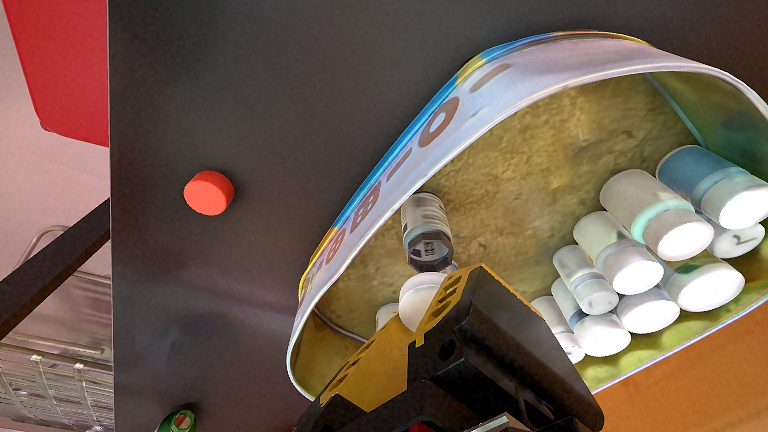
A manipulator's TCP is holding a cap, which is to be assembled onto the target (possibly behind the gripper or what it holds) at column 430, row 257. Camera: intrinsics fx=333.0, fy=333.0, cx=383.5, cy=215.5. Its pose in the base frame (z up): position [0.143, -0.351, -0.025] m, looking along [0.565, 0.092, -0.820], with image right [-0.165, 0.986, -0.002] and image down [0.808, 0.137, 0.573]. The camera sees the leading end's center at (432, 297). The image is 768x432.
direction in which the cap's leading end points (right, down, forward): [0.11, -0.47, 0.87]
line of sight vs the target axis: 43°
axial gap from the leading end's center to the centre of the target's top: 29.9 mm
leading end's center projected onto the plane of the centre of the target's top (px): (426, 257)

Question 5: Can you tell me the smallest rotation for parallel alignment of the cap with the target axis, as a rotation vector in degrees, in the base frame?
[-7, 5, 0]

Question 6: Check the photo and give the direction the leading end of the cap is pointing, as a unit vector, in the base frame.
[0.09, 0.12, -0.99]

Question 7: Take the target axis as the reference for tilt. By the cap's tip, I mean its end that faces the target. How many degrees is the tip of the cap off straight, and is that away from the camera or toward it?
8°, away from the camera

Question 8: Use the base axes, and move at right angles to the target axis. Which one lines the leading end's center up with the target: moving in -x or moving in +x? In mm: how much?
-x, 0.6 mm
